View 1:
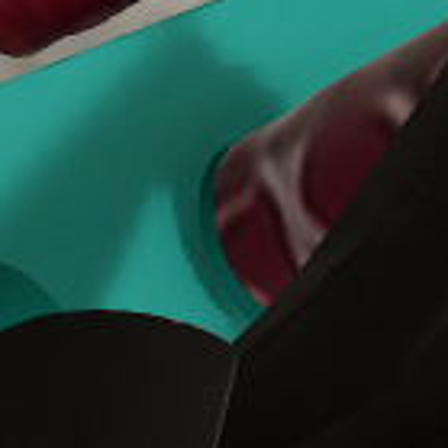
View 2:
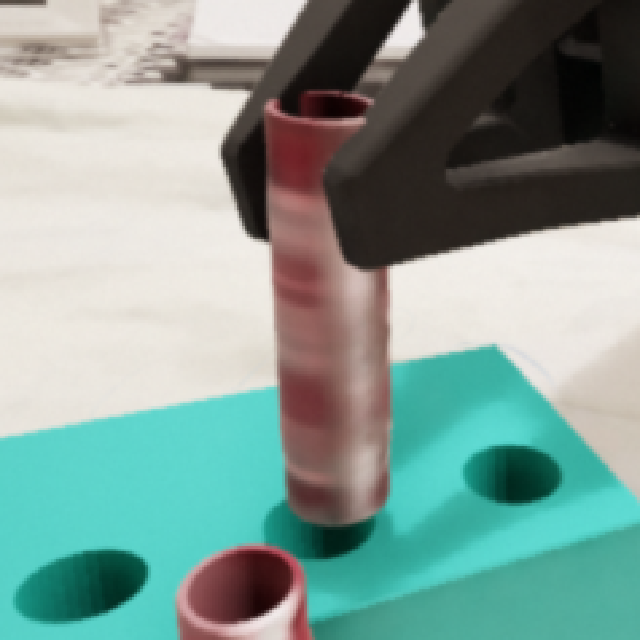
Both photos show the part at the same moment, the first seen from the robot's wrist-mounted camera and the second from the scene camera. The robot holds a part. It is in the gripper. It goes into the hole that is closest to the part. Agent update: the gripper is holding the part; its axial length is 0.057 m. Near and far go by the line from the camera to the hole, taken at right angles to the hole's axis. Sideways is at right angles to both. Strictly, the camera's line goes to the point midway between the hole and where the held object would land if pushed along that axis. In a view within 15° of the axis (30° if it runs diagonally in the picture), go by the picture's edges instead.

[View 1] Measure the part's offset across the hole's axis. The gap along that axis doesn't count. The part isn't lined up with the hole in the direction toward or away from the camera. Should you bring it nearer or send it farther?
Farther

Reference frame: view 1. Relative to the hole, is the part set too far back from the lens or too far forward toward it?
Too far forward toward the lens, 2.6 mm.

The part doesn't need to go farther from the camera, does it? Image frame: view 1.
Yes, it does.
